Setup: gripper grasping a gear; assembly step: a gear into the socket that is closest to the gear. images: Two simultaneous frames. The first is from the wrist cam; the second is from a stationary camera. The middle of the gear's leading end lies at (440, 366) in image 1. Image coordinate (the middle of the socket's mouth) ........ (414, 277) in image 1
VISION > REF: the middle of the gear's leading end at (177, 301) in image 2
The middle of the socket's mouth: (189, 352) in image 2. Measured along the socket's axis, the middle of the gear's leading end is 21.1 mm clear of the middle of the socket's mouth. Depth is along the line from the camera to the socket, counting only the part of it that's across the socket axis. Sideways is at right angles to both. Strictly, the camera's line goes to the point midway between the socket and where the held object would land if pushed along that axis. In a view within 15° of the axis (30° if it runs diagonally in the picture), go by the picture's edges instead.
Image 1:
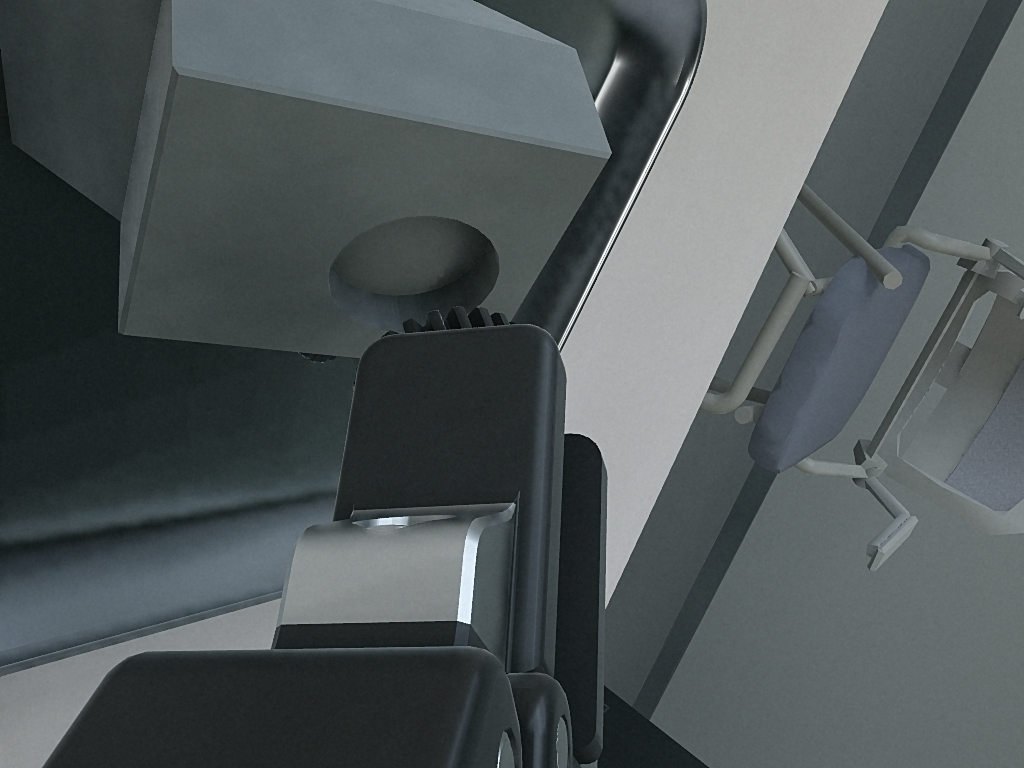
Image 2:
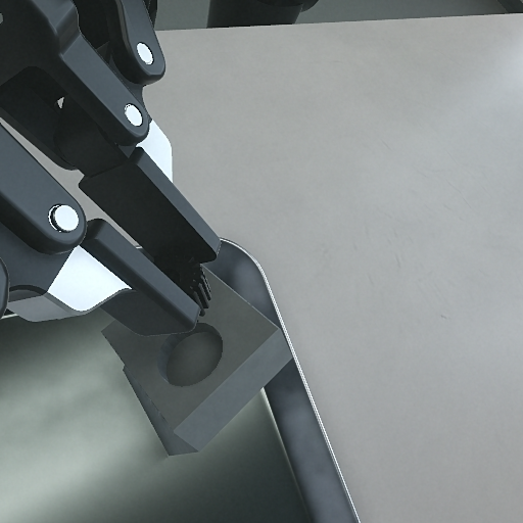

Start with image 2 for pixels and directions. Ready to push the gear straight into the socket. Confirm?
Not yet. Swing the gear's tail end 5.2° left and 5.6° to the far side, pivoting on its leading end. Move the gear 6.8 mm left and 2.6 mm to the near side. Then slide it straight in.
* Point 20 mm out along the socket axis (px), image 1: (436, 394)
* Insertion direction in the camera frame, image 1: [-0.18, -0.80, 0.57]
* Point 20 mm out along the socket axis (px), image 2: (164, 322)
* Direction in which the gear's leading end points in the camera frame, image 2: [0.12, 0.62, 0.77]
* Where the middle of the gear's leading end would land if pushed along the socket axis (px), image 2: (201, 335)
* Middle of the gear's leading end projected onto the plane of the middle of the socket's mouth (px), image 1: (416, 240)
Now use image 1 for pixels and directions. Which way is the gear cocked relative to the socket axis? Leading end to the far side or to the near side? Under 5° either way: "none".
none
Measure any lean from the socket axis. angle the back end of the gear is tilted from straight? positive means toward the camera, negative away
+1.8°
